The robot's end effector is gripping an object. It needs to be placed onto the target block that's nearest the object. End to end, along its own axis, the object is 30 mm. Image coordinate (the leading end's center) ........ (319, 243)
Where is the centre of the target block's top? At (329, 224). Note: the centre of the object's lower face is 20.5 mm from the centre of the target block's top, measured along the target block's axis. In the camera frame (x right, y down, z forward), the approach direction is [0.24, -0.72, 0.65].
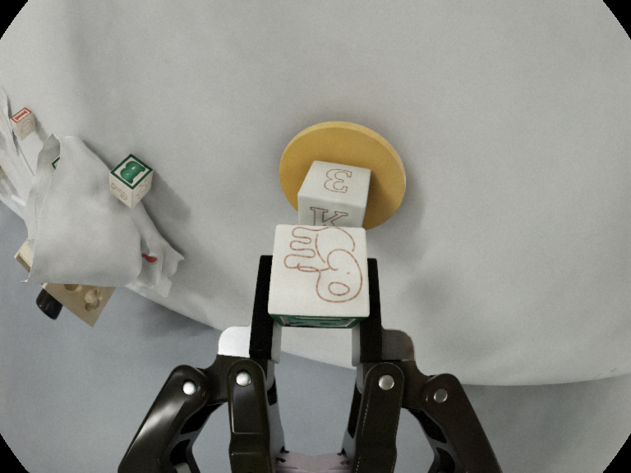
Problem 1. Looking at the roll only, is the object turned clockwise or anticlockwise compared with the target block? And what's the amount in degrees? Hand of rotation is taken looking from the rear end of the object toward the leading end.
3 degrees clockwise

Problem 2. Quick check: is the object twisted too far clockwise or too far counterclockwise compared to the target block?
clockwise

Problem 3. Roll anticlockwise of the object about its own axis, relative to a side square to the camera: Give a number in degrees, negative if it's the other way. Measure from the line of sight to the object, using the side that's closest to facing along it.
-2

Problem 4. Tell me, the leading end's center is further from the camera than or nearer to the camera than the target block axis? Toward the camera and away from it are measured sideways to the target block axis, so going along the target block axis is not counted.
Nearer

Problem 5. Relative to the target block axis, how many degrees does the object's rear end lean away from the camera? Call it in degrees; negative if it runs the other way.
13

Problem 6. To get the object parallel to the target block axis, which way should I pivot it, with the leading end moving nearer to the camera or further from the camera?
Further

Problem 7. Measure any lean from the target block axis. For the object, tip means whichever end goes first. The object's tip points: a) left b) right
a

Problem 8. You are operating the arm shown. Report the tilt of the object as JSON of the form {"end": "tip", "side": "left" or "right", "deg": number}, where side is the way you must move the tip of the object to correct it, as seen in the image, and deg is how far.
{"end": "tip", "side": "right", "deg": 14}

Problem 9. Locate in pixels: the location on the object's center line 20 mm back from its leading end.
(317, 294)

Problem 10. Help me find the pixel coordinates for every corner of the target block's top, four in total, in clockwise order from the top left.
(296, 193), (366, 206), (356, 251), (298, 239)

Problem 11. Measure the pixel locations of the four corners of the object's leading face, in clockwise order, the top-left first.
(275, 222), (366, 226), (351, 259), (282, 257)

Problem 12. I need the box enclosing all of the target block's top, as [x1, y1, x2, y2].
[296, 193, 366, 251]

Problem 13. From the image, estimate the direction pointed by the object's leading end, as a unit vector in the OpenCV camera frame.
[0.03, -0.89, 0.46]

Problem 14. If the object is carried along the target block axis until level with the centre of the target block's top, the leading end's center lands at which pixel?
(329, 208)

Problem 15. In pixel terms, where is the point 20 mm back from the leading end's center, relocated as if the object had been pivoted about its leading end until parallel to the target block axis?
(305, 287)
